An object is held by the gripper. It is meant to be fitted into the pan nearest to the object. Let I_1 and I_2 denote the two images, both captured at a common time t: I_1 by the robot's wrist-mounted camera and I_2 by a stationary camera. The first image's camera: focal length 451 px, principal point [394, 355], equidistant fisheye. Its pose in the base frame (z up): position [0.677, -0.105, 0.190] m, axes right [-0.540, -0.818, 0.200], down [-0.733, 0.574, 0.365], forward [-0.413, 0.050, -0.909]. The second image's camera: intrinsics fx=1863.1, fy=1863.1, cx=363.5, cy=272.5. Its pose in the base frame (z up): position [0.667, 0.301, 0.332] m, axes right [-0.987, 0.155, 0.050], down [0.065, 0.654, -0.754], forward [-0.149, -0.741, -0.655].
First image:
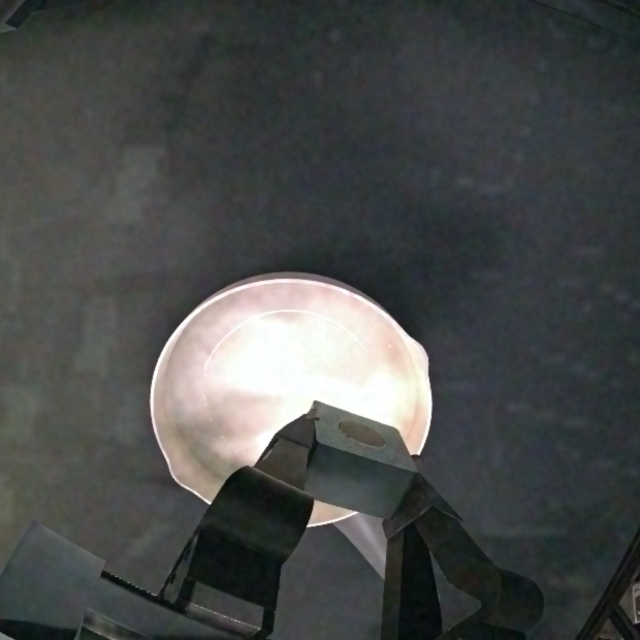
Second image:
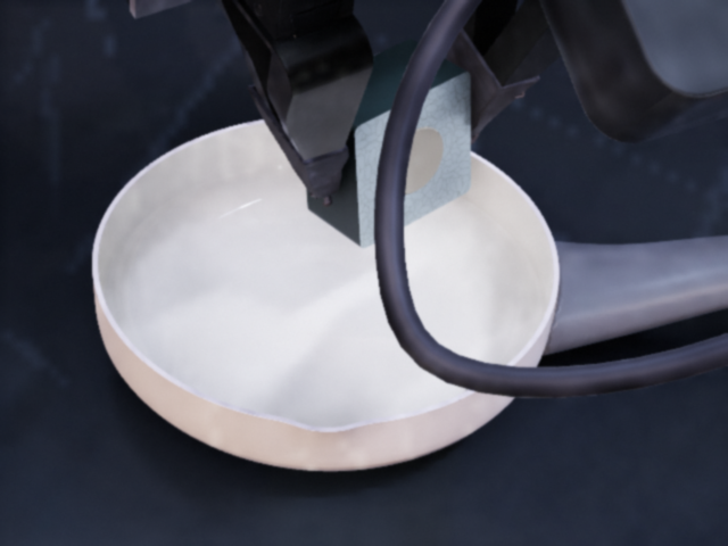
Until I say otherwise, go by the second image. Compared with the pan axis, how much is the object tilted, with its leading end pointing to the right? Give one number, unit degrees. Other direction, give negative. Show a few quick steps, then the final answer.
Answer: Leading end at [389, 202]
30 mm back along its center line: [385, 103]
If it were straight, that would be at [397, 106]
The difference has a component of 11.2 px to the left
At about 4.09 px/mm, that's 11.2 / 4.09 = 2.7 mm
Its rear end leans asin(2.7 / 30) = 5° that way, so its leading end points to the right
So: +5
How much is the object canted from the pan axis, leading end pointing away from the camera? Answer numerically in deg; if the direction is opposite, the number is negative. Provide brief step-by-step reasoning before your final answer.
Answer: Leading end at [389, 202]
30 mm back along its center line: [385, 103]
If it were straight, that would be at [397, 106]
The difference has a component of 2.3 px further from the camera
At about 2.4 px/mm, that's 2.3 / 2.4 = 1.0 mm
Its rear end leans asin(1.0 / 30) = 2° that way, so its leading end points nearer to the camera
So: -2
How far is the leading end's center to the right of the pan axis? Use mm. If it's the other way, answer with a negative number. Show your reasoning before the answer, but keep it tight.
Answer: Leading end at [389, 202], pan at [322, 255]
Gap along the axis ≈ 4.2 mm
Pushed straight in, it lands at [388, 214]
Its miss has a component of 63.7 px to the right
Scale that way ≈ 3.96 px/mm
Offset = 63.7 / 3.96 = 16.1 mm
So: +16.1
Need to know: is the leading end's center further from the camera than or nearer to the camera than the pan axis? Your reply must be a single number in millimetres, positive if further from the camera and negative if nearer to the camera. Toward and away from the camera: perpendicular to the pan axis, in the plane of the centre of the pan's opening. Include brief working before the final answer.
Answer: The second image: leading end at [389, 202], pan at [322, 255]
The first image: leading end at [346, 436], pan at [288, 419]
Let g be the gap along the axis, d the offset away from the second image's camera, and s the offset to the right in the second image
s ≈ 16.1 mm
In the second image it looks 14.5 mm out along the axis: 0.76 g + 0.65 d - 0.01 s = 14.5
In the first image it looks 23.4 mm across the axis (right is positive): 0.87 d + 0.49 s = 23.4
Solving: g = 4.0 mm, d = 17.8 mm
So: +17.8
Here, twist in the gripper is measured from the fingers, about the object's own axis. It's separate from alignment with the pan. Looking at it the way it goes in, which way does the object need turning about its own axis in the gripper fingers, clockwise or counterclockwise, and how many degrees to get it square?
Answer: 9° clockwise
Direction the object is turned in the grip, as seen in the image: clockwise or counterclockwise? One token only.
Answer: counterclockwise
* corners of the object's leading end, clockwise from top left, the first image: [313, 399], [397, 428], [377, 470], [295, 444]
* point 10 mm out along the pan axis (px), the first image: [288, 431]
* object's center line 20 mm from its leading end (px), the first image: [352, 460]
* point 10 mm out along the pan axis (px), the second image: [323, 225]
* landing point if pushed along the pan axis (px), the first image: [345, 431]
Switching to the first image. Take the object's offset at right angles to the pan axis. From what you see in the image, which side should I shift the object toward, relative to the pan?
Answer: The left
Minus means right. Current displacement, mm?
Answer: -22.6 mm
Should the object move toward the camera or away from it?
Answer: toward
